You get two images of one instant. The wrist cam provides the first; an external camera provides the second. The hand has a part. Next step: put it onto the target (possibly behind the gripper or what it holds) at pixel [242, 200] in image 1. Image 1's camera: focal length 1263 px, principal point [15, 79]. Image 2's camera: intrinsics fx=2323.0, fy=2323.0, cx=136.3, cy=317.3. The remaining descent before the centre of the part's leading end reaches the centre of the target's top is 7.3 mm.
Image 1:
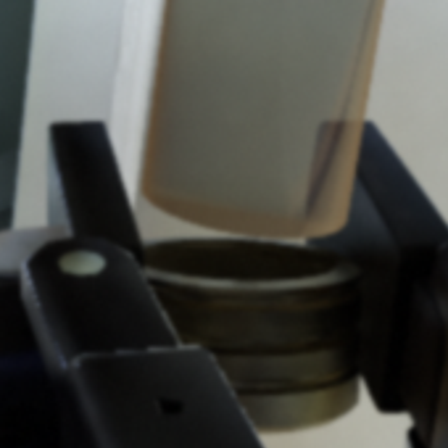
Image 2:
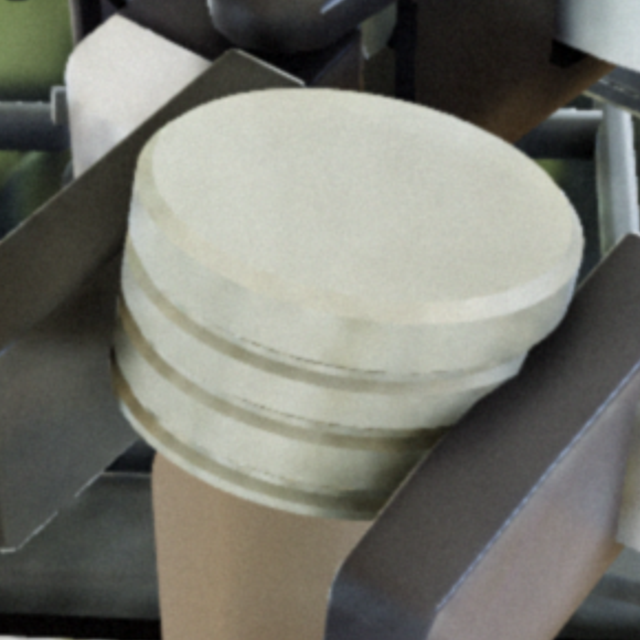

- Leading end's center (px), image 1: [233, 258]
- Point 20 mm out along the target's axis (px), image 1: [220, 350]
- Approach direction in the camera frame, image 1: [0.10, -0.97, -0.24]
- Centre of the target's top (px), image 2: [319, 472]
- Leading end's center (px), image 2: [321, 390]
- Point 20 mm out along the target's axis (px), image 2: [317, 254]
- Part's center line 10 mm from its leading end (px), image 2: [344, 273]
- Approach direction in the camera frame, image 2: [0.06, 0.79, 0.61]
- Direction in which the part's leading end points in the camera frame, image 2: [-0.12, 0.84, 0.53]
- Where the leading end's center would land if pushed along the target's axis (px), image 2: [321, 466]
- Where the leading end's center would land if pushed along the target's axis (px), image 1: [241, 202]

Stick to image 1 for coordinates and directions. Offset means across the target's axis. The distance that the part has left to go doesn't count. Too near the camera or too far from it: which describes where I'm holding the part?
Too near the camera.

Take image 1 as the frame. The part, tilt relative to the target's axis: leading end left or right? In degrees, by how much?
Left, 7°

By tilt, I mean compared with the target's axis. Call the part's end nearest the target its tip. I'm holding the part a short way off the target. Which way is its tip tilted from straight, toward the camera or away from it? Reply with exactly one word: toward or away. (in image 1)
away

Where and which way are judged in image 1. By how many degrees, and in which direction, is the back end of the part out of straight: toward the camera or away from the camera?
9°, toward the camera
